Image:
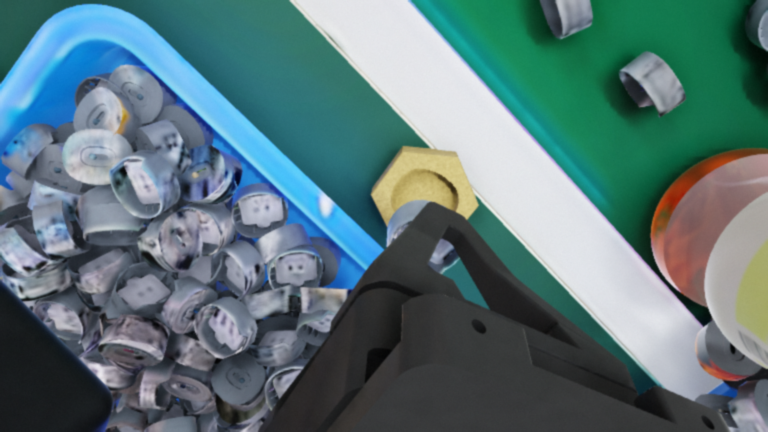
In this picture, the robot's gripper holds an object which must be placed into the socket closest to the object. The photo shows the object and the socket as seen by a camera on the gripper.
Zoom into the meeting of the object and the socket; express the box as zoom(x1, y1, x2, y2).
zoom(300, 50, 550, 300)
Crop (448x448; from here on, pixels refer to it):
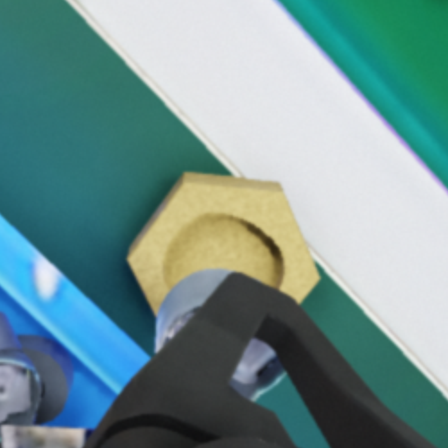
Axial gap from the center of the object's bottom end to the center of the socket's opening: 62 mm

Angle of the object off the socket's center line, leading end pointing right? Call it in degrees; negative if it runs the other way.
-1
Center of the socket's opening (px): (223, 269)
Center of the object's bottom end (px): (224, 324)
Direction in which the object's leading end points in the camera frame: [0.03, -0.53, 0.85]

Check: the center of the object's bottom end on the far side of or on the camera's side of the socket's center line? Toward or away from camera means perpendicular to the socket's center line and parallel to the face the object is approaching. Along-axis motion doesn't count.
Camera's side

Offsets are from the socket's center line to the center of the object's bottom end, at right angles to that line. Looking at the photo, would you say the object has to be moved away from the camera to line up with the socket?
Yes
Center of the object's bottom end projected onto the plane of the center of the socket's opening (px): (220, 237)

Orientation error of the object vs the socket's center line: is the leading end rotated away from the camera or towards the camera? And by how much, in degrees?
12 degrees towards

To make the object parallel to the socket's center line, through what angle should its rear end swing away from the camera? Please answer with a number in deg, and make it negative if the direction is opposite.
-12
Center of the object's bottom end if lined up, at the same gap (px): (228, 365)
